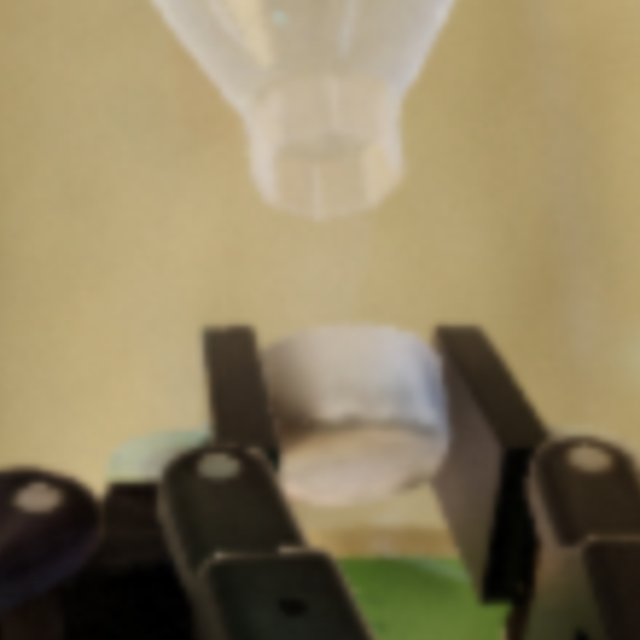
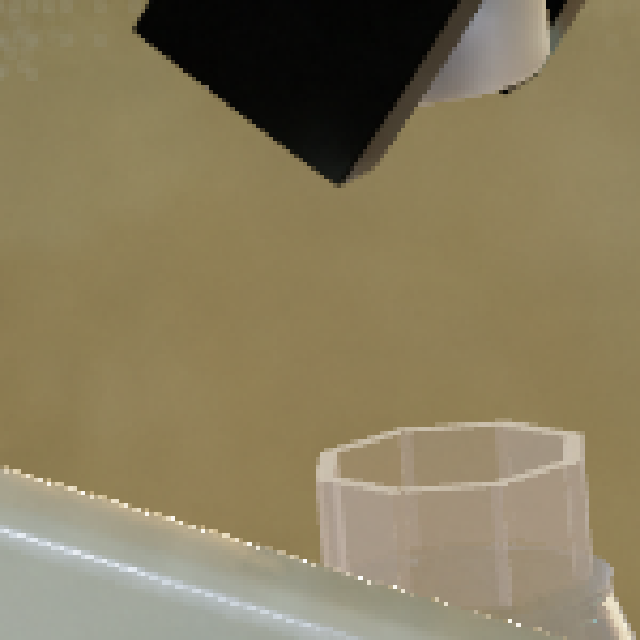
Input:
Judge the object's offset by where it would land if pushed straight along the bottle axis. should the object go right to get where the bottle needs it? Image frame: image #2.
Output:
yes
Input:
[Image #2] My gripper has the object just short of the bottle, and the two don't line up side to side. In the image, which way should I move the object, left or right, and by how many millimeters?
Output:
Right, 4 mm
